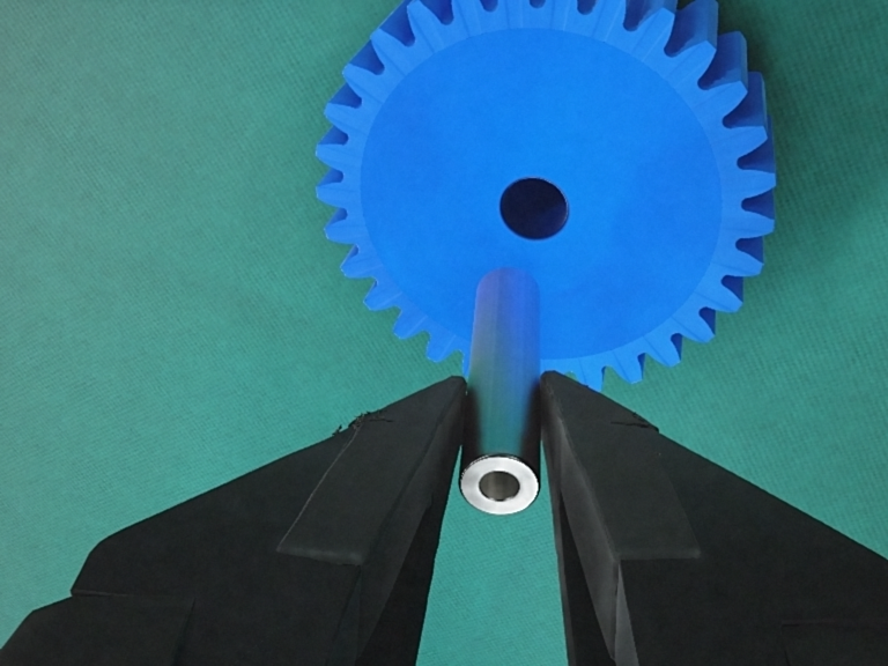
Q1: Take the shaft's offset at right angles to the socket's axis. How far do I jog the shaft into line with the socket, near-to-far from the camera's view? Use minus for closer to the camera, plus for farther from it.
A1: -3.1 mm
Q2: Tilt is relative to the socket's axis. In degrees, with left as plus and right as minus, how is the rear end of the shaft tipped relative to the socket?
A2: -8.7°
